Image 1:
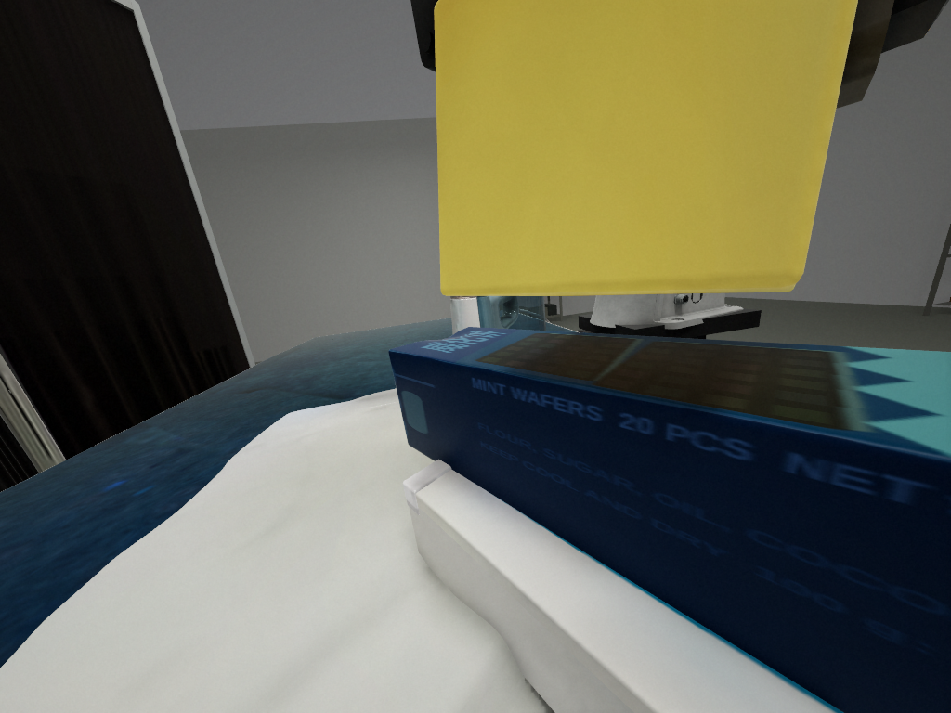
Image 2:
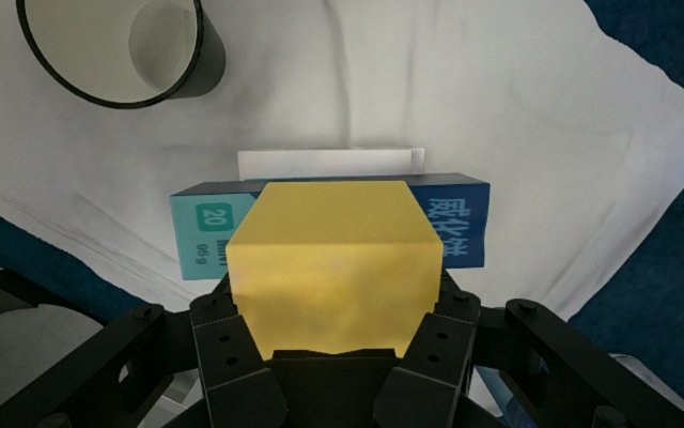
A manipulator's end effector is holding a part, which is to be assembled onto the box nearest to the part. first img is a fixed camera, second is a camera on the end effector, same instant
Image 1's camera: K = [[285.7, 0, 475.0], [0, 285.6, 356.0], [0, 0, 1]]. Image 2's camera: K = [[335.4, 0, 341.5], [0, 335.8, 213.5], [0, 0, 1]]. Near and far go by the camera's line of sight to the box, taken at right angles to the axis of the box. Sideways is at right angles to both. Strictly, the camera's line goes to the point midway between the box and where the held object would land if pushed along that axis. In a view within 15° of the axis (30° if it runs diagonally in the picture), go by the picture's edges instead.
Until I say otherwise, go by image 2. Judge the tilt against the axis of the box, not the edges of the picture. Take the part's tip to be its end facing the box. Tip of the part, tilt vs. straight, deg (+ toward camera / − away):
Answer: 8°
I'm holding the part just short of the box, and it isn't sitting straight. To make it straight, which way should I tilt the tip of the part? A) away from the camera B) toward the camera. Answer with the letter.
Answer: A
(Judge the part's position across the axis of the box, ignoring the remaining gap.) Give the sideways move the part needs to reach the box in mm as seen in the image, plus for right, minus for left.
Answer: -2.2 mm
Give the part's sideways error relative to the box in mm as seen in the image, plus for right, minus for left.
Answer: +2.2 mm
